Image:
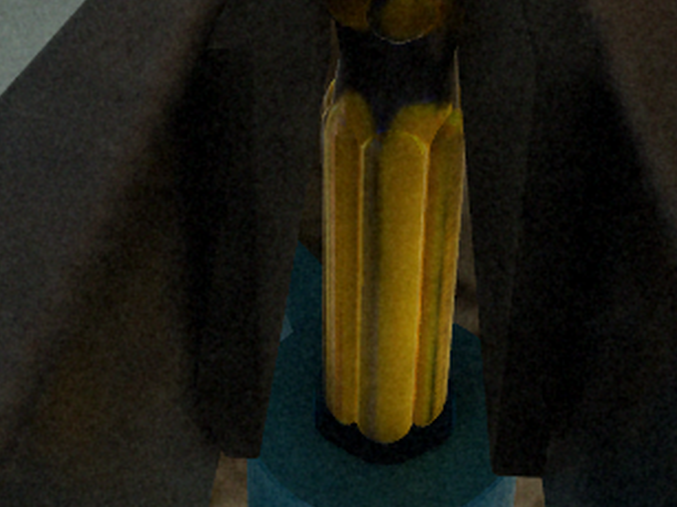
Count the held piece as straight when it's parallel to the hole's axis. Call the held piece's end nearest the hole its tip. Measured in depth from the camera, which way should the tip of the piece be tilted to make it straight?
Toward the camera
